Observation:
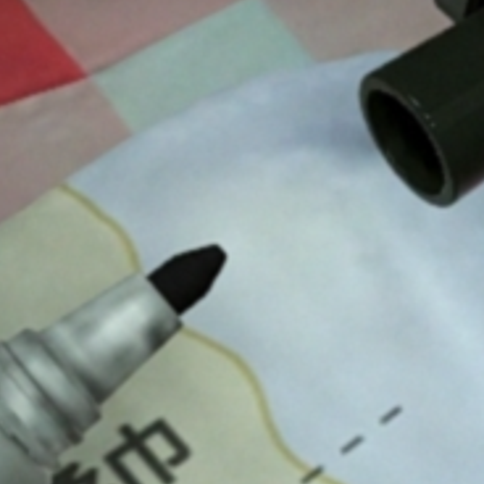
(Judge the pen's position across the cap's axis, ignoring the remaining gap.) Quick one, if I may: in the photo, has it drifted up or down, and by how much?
Up, 1 mm

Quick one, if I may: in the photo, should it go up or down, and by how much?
Down, 1 mm

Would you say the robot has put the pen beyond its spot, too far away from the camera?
No

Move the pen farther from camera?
Yes

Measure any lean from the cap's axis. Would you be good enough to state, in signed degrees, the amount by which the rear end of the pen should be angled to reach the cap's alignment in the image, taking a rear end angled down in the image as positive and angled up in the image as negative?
-5°

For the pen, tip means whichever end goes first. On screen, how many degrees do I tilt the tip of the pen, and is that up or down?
5°, down

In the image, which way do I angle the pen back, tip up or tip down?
Tip down

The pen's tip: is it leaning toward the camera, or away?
toward
